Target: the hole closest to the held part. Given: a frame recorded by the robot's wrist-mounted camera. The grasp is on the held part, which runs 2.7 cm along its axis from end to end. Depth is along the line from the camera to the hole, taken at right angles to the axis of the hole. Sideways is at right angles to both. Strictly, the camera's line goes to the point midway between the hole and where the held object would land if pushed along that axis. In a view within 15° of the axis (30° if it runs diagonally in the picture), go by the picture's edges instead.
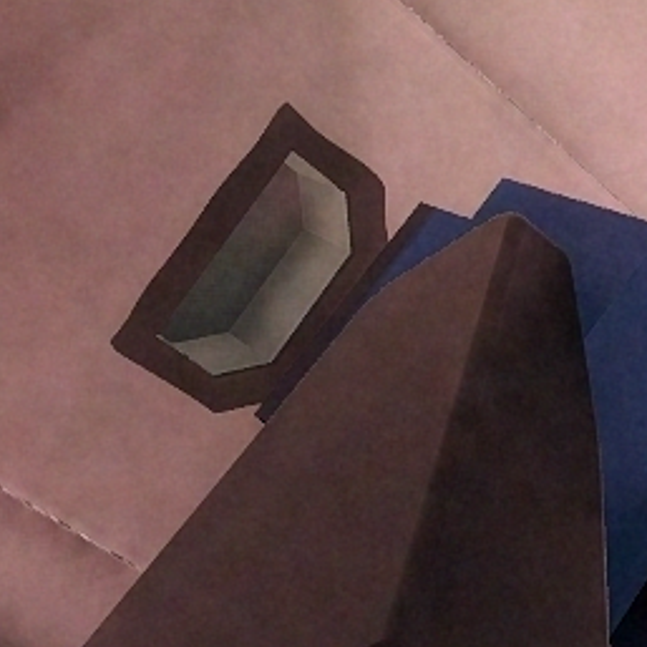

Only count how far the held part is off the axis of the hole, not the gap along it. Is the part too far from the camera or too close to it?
Too close to the camera, by 6.1 mm.
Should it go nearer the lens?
No
